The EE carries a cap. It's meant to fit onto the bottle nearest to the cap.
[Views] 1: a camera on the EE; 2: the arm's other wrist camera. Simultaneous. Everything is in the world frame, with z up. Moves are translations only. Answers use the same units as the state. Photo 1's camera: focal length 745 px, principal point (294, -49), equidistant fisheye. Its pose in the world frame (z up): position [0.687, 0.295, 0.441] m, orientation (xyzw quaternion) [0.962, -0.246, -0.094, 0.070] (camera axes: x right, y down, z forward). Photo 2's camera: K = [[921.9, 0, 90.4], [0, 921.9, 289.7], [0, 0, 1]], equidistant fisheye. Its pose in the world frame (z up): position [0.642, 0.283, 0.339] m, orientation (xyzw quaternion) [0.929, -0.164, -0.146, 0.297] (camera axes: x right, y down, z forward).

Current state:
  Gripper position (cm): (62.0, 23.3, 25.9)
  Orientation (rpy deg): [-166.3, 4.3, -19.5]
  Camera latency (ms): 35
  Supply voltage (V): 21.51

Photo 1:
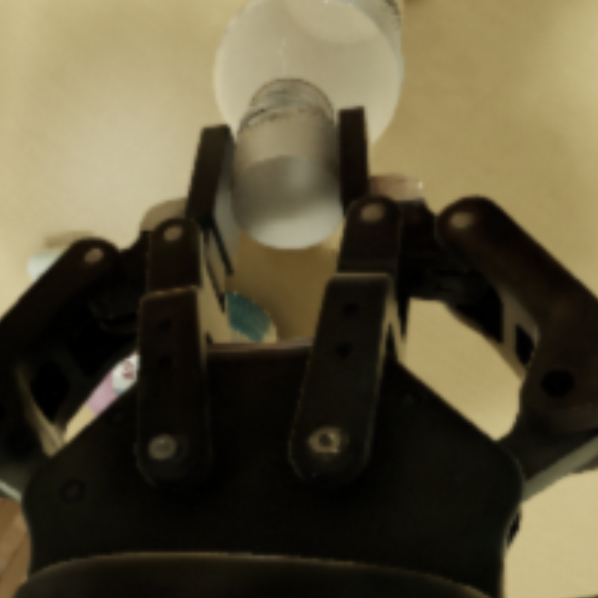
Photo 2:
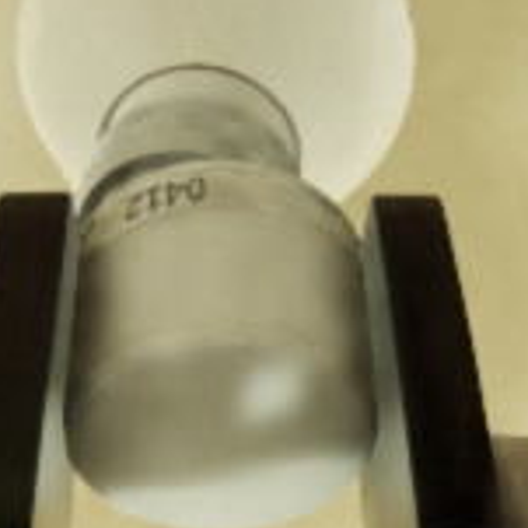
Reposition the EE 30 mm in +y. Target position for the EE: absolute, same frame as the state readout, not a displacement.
(62.0, 26.3, 25.9)
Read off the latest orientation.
[-166.3, 4.3, -19.5]
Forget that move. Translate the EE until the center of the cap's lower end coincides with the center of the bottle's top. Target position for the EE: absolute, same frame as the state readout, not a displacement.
(61.7, 23.6, 25.6)
